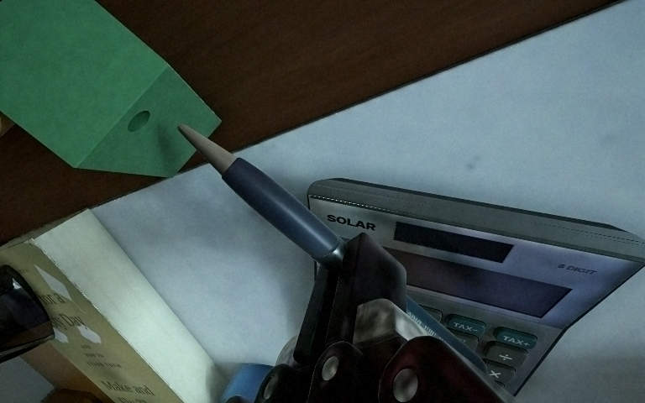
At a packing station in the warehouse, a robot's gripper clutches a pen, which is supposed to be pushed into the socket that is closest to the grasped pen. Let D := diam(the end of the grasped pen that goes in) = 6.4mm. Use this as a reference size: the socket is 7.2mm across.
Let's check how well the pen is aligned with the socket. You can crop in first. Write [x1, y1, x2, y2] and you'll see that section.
[90, 60, 270, 240]
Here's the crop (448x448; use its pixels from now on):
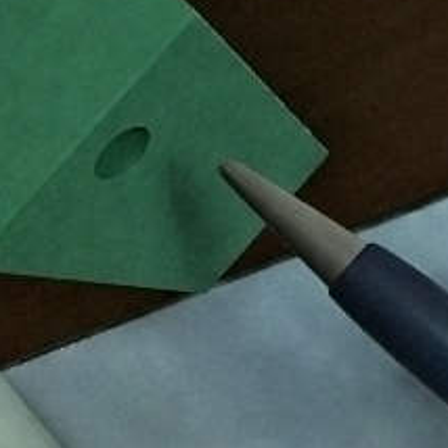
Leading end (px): [221, 162]
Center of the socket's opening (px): [122, 153]
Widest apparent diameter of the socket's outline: 70 px
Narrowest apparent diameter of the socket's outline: 33 px
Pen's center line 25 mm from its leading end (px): [406, 316]
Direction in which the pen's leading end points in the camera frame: [-0.71, -0.64, -0.29]
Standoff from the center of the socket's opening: 8.7 mm
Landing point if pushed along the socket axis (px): [153, 105]
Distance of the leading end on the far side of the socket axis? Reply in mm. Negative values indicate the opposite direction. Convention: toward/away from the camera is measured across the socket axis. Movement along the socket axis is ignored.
-2.5
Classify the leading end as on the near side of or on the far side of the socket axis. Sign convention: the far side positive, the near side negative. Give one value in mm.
-2.5
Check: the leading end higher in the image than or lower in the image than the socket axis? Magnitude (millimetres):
Higher, 5.9 mm
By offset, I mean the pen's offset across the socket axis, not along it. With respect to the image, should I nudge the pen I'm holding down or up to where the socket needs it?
down
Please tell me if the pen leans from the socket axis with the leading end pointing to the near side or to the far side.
Near side
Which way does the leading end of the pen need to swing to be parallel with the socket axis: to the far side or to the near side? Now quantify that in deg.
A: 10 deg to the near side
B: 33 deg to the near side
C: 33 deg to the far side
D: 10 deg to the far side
D
